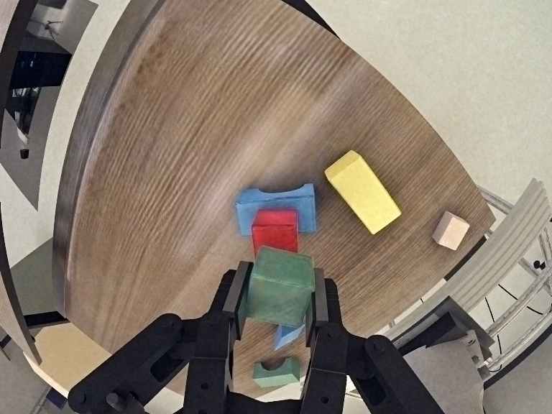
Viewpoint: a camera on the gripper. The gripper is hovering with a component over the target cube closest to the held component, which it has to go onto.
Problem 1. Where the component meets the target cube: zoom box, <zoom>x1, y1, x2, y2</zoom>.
<zoom>210, 200, 360, 350</zoom>
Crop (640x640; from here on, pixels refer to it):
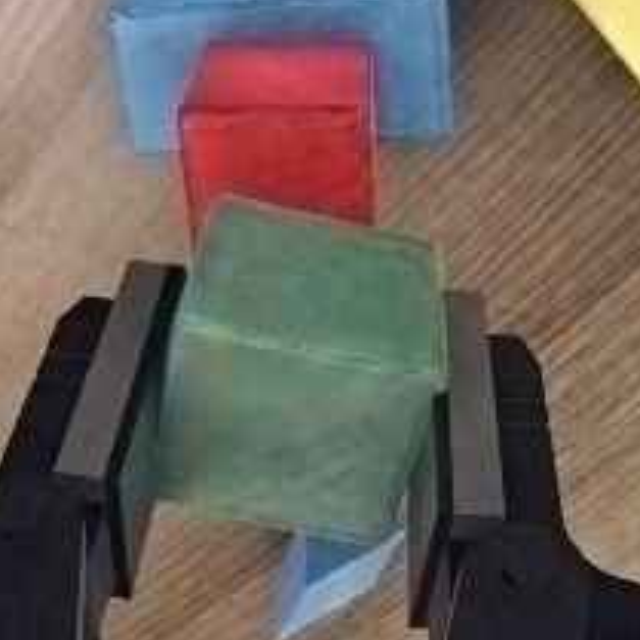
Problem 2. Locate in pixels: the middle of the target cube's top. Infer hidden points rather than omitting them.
[277, 197]
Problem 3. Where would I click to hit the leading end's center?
[305, 303]
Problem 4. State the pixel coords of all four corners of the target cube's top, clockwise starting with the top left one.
[174, 115], [373, 114], [373, 272], [190, 271]
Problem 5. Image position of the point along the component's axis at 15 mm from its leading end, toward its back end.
[296, 373]
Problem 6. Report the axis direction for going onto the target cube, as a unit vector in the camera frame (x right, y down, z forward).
[0.08, -0.38, 0.92]
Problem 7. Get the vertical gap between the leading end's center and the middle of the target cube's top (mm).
23.2
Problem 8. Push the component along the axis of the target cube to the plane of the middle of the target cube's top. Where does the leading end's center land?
[314, 213]
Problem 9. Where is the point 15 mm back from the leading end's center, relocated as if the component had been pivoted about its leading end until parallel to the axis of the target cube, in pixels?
[298, 375]
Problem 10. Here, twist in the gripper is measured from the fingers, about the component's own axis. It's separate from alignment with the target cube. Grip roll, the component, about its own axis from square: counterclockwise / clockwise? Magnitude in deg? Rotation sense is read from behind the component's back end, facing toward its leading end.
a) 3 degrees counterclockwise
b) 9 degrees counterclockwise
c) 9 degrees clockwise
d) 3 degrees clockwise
c
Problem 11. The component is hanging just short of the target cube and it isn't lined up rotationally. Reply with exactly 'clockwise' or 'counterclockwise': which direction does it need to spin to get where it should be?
counterclockwise
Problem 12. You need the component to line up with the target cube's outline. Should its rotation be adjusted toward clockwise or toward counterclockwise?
It should be adjusted toward counterclockwise.
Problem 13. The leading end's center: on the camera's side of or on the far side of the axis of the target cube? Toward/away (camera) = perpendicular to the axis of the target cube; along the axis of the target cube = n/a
far side
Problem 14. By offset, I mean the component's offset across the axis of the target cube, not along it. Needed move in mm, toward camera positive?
2.0 mm
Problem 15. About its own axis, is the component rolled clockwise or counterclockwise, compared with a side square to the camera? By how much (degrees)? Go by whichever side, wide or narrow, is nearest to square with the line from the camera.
7 degrees clockwise
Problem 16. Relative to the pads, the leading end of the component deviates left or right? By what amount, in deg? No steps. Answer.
0 degrees
